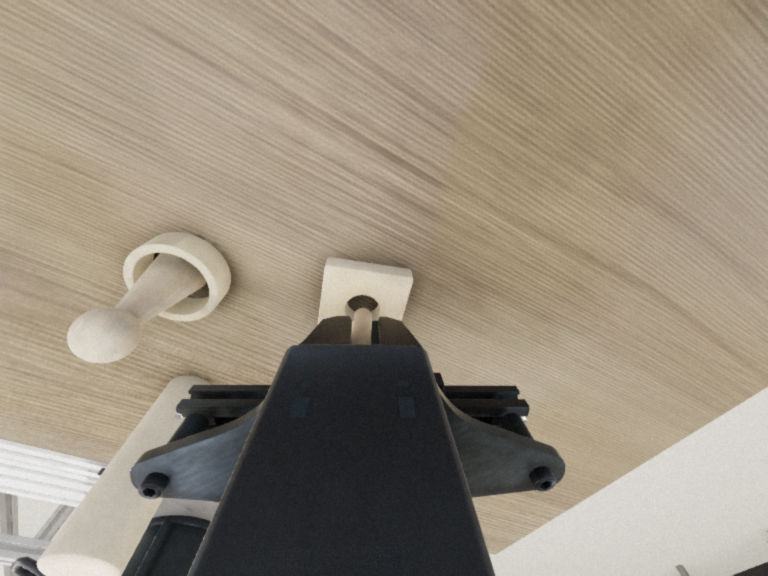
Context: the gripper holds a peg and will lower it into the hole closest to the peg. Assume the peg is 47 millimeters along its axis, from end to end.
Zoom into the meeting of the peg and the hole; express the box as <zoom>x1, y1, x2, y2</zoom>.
<zoom>310, 250, 410, 350</zoom>
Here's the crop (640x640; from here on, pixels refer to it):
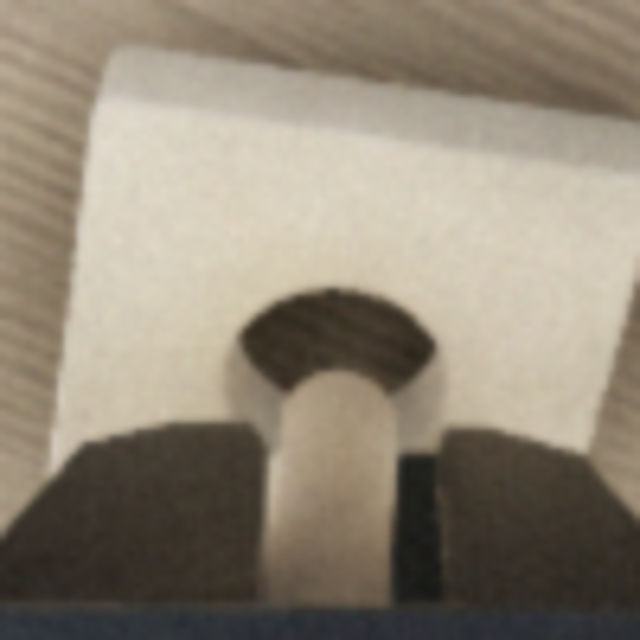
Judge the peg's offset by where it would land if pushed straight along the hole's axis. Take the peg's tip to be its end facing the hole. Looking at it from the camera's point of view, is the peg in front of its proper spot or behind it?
behind
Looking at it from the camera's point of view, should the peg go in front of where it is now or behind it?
front
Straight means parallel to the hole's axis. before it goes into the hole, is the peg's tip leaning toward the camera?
no
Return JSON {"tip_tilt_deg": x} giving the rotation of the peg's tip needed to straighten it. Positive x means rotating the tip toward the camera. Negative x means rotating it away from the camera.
{"tip_tilt_deg": 8}
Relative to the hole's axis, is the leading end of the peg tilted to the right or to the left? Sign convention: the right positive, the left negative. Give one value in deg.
0
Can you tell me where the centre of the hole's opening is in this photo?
(335, 386)
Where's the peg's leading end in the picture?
(338, 417)
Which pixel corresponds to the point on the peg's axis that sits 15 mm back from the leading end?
(334, 511)
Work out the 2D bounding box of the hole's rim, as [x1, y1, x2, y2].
[225, 292, 445, 474]
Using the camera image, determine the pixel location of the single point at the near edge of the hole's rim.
(340, 292)
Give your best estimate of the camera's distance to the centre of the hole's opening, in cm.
16.0 cm
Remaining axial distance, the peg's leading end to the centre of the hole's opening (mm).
2.0 mm
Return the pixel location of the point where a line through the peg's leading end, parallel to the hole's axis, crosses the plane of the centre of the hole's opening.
(339, 403)
